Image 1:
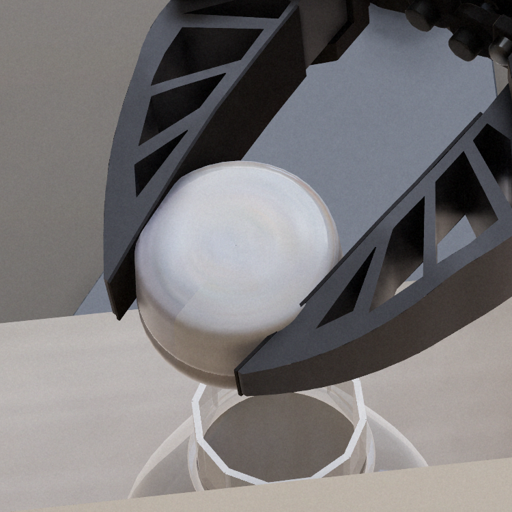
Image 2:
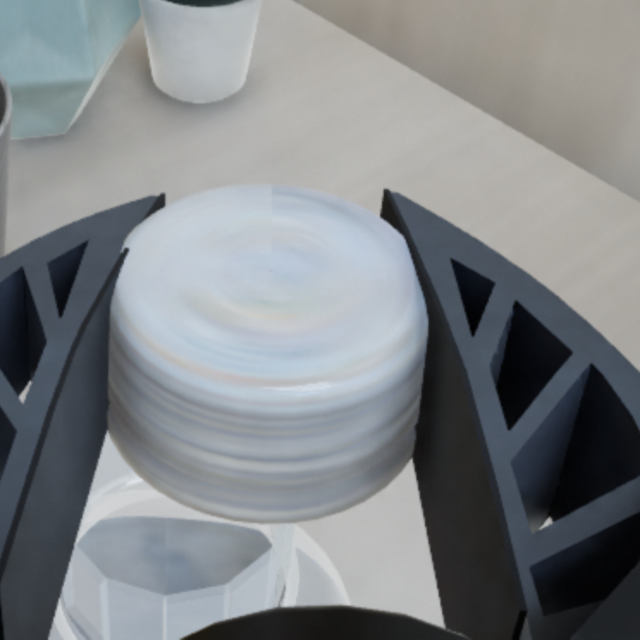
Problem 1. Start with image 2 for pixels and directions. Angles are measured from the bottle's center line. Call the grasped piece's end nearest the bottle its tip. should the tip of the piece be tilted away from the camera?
yes

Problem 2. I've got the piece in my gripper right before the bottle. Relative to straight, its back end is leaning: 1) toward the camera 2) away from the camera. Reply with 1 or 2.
2

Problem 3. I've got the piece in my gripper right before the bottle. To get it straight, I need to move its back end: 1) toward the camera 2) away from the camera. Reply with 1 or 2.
1

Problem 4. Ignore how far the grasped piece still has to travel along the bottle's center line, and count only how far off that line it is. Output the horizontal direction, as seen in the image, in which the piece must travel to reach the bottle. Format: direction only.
left

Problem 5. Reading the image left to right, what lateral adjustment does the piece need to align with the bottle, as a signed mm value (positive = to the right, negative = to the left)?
-11.5 mm

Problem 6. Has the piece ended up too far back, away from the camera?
No

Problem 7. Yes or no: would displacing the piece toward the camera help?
No

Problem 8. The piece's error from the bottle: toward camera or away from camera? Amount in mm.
Toward camera, 4.6 mm.
